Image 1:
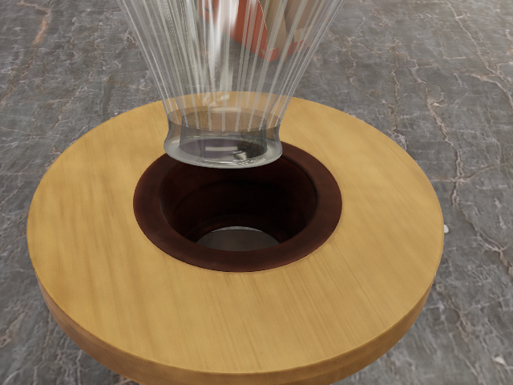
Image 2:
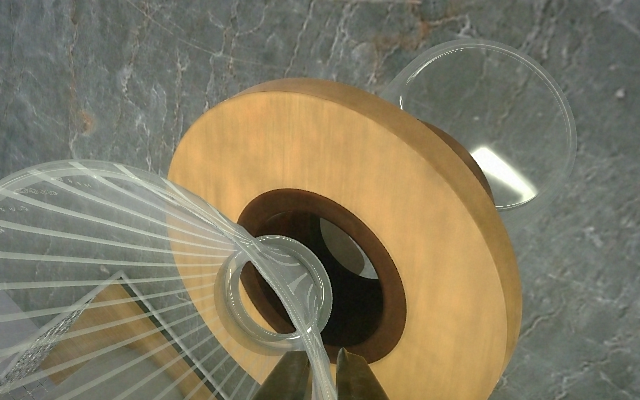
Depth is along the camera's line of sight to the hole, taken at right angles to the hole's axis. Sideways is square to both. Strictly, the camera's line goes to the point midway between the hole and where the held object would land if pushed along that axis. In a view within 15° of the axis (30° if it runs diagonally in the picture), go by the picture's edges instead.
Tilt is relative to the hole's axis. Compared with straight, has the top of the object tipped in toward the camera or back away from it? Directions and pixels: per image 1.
It has tipped 20 degrees back away from the camera.
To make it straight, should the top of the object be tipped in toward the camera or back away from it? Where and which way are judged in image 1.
It should be tipped 20 degrees in toward the camera.
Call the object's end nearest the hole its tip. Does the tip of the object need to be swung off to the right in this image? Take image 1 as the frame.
Yes.
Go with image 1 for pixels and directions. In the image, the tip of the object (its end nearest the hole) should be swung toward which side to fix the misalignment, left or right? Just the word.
right
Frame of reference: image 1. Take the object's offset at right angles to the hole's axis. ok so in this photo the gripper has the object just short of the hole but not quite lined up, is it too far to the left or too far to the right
too far to the left
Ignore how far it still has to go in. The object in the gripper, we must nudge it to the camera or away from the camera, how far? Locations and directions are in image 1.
To the camera, 2.5 mm.
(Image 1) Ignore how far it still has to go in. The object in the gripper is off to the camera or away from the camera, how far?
Away from the camera, 2.5 mm.
